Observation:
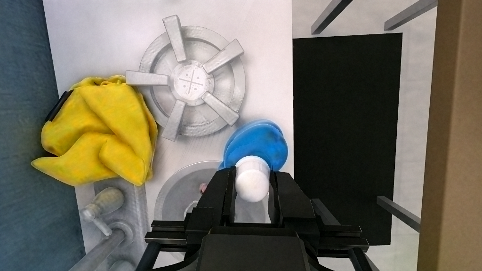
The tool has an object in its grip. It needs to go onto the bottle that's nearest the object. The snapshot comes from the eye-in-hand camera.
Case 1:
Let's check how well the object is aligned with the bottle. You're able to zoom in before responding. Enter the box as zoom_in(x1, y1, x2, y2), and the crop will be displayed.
zoom_in(190, 130, 290, 230)
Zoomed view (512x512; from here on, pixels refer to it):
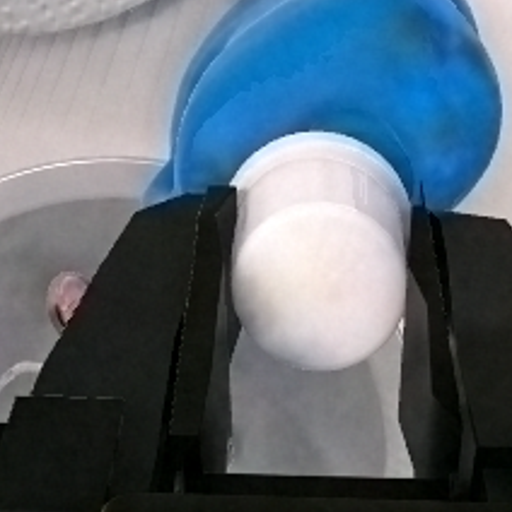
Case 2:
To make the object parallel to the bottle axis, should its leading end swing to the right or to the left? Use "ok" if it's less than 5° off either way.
ok
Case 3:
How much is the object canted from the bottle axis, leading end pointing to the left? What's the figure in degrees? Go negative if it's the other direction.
-1
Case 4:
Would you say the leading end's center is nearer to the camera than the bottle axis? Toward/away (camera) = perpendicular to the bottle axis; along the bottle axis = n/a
no
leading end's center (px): (316, 222)
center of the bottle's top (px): (357, 183)
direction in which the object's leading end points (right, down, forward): [0.04, -0.13, 0.99]
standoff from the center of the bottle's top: 1 mm
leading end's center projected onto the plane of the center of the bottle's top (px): (316, 219)
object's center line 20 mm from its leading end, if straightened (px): (323, 278)
